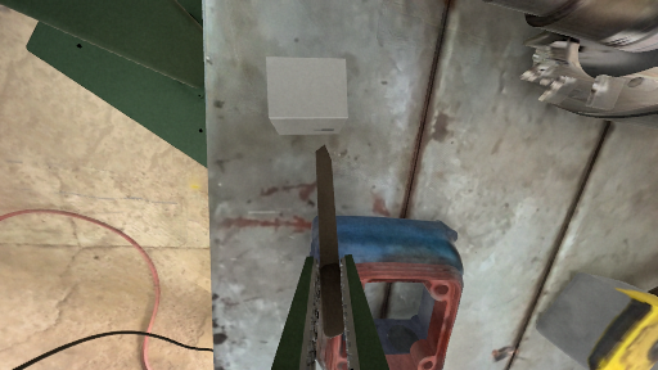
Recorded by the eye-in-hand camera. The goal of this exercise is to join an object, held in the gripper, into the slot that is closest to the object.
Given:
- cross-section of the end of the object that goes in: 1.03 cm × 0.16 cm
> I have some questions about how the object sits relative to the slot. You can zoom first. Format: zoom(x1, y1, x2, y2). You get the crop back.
zoom(260, 100, 390, 230)
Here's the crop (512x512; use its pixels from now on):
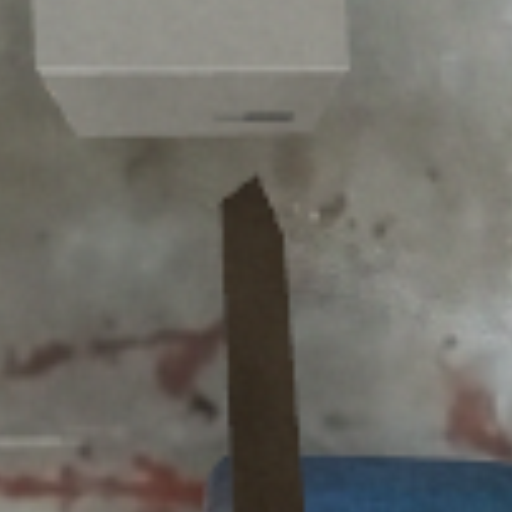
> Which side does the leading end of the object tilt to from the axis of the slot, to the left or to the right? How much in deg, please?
1 degree left
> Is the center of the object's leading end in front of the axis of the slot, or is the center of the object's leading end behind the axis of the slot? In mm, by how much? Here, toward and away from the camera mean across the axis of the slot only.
Unclear from this view: somewhere between 7 mm in front and 6 mm behind. I'd look again from closer, or from another side.
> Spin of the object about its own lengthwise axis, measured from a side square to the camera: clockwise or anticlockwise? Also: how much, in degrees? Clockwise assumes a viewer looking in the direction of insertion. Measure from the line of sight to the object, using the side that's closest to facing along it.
Hard to tell from this view: somewhere between 46 degrees clockwise and 8 degrees clockwise. I'd look again from closer, or from another side.
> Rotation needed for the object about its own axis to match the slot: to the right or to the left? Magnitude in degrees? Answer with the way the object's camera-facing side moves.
Can't tell exactly from this view: somewhere between 30 degrees left and 8 degrees right. I'd look again from closer, or from another side.
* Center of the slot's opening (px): (252, 117)
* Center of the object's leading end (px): (250, 175)
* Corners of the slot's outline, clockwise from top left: (211, 114), (294, 113), (291, 120), (210, 121)
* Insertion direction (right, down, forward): [-0.04, -1.00, -0.01]
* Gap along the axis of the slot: 8 mm
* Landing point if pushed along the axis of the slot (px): (248, 123)
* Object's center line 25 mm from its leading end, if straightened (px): (256, 330)
